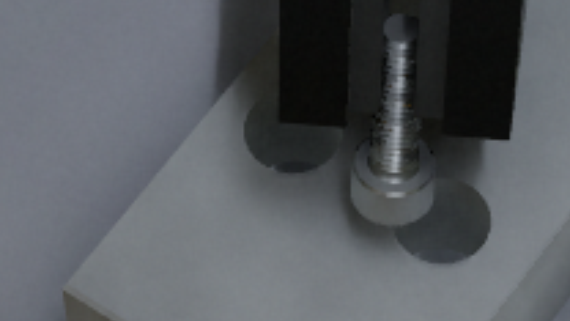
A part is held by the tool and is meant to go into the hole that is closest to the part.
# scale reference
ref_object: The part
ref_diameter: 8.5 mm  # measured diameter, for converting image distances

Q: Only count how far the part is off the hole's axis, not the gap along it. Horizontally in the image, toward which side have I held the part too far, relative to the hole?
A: The left.
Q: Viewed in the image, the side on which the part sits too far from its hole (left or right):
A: Left
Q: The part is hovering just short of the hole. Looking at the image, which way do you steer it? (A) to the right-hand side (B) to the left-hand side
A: A
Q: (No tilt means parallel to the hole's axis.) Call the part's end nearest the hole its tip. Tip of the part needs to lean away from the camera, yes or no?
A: Yes
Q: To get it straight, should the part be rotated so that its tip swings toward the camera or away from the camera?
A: Away from the camera
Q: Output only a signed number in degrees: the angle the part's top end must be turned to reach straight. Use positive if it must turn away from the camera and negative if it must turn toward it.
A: -9
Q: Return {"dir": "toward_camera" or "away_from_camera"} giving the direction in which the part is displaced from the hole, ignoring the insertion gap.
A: {"dir": "toward_camera"}
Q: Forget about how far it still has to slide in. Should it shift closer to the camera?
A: No
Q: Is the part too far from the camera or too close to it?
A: Too close to the camera, by 1.1 mm.
